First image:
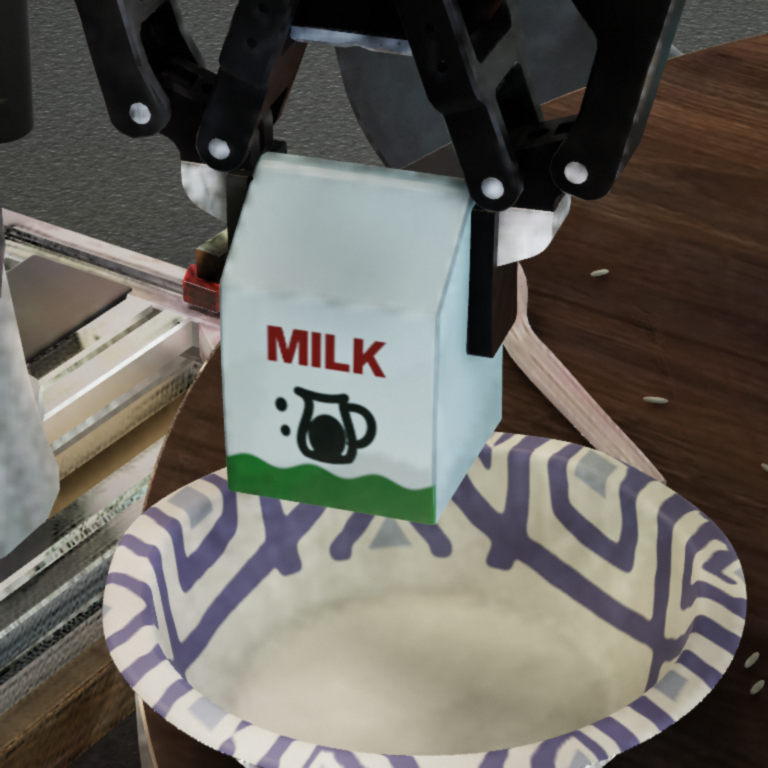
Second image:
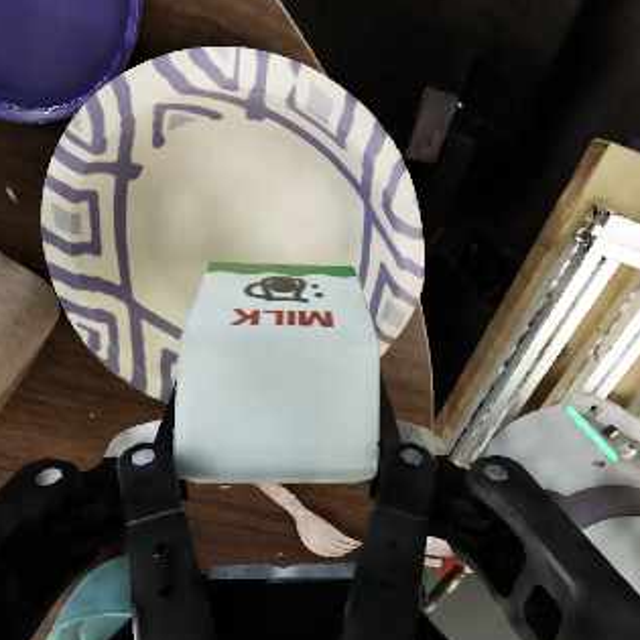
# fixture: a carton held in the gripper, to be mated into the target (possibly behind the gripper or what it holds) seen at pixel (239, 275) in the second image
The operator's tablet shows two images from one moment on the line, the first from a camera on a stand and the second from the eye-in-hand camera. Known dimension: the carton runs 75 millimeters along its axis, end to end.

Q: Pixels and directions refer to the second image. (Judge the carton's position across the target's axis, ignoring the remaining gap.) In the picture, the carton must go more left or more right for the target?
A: More left
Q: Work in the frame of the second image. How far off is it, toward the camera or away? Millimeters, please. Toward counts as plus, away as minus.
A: -7 mm
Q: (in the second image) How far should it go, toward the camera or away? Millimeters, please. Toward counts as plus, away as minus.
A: +7 mm
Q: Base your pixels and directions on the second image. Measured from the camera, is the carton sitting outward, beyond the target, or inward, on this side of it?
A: Outward
